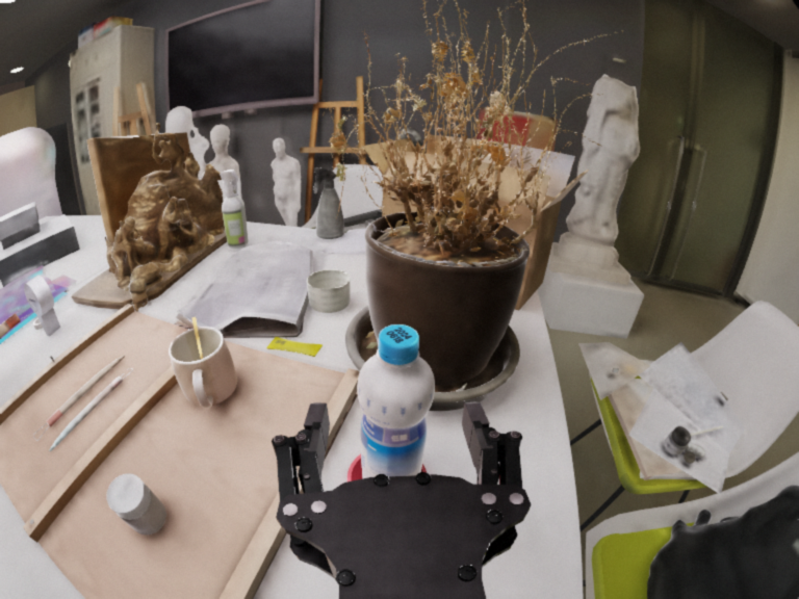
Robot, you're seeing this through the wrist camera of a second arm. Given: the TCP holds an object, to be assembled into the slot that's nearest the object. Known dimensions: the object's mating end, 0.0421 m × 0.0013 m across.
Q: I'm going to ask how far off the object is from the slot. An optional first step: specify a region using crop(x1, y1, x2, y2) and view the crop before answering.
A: crop(0, 270, 110, 380)
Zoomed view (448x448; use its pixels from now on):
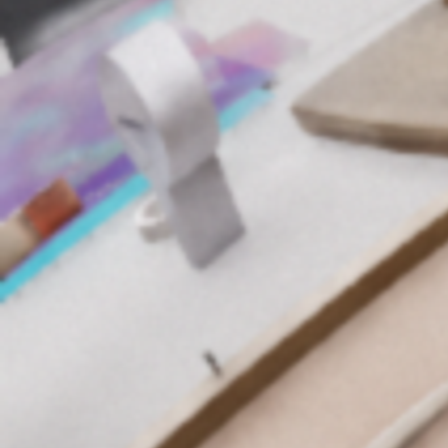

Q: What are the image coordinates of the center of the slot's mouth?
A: (131, 124)

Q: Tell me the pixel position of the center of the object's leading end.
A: (134, 142)

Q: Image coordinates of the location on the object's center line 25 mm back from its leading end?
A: (103, 167)

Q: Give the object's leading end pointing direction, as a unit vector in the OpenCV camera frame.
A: [0.14, -0.51, 0.85]

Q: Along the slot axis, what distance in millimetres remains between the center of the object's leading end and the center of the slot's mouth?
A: Hard to tell at this size: probably 0 to 61 mm. A closer look would settle it.

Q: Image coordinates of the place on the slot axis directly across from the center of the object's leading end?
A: (128, 126)

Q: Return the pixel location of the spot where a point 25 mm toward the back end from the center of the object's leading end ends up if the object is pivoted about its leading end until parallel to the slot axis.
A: (102, 167)

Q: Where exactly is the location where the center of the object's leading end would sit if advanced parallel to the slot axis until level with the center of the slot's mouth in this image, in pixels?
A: (137, 140)

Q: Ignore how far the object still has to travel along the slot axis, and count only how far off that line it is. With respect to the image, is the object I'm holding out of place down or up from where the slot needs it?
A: down

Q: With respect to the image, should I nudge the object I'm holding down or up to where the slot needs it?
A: up

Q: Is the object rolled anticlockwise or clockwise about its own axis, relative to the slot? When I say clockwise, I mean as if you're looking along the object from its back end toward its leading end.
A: Clockwise
